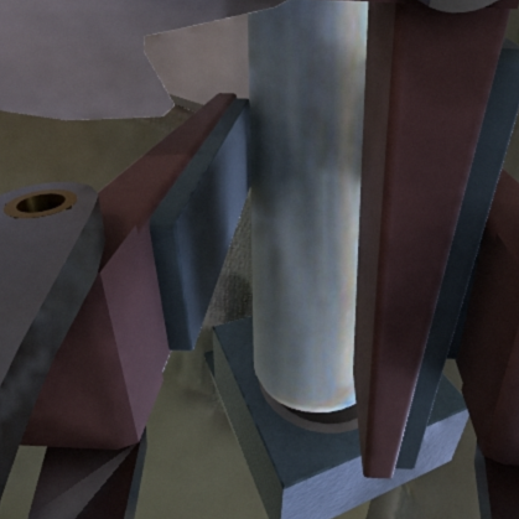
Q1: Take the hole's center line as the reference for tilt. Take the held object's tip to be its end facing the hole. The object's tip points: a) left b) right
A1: b
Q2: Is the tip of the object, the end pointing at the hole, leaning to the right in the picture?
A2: Yes
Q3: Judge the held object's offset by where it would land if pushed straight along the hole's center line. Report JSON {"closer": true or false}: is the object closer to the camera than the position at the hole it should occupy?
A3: {"closer": true}
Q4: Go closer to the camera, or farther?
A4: Farther.
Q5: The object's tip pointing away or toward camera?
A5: toward
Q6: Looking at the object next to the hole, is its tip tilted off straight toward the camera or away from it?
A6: Its tip is tilted off toward the camera.
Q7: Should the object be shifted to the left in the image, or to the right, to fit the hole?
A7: It should be shifted to the right.
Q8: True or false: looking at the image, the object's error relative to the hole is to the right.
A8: False
